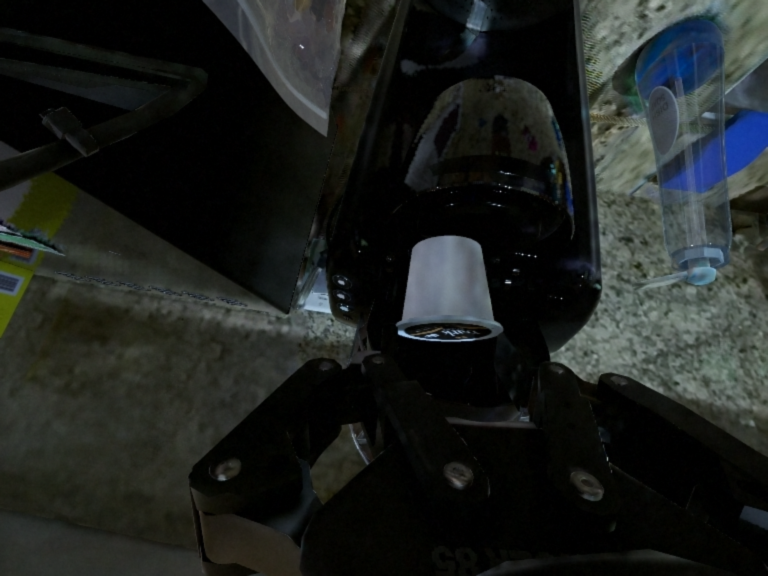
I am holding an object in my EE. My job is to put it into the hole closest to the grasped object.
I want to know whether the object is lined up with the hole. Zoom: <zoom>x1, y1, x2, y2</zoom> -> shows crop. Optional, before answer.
<zoom>340, 140, 570, 370</zoom>
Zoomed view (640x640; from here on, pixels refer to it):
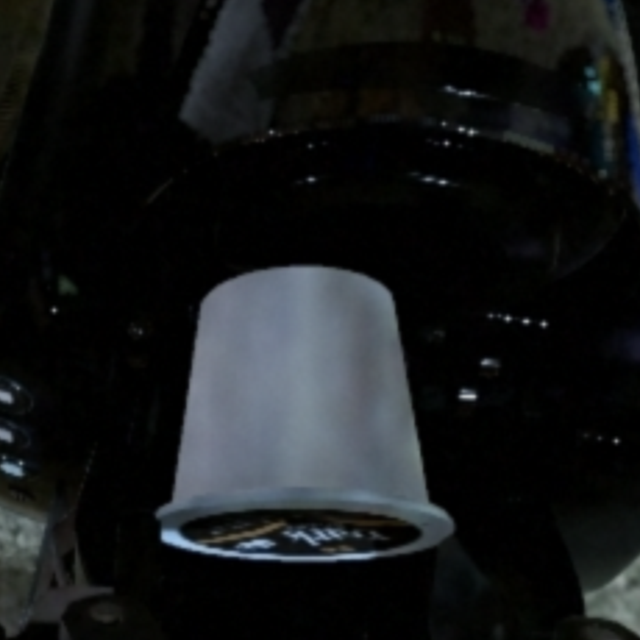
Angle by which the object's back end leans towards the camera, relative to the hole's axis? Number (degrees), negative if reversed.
1.0
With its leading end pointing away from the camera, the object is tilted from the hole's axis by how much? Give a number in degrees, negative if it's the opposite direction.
1.0
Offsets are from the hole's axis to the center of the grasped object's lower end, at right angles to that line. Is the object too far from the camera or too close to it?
Too close to the camera, by 4 mm.
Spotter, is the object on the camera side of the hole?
Yes
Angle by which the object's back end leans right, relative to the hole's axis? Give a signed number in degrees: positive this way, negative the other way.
7.2
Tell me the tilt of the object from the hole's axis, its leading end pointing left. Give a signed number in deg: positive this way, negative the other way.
7.2
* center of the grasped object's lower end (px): (295, 310)
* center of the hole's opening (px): (376, 265)
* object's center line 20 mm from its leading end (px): (296, 410)
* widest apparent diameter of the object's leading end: 194 px
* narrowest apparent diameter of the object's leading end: 81 px
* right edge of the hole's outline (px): (504, 274)
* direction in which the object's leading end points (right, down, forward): [0.05, -0.95, 0.32]
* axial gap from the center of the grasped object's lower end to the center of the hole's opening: 13 mm
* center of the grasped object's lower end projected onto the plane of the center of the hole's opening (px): (302, 251)
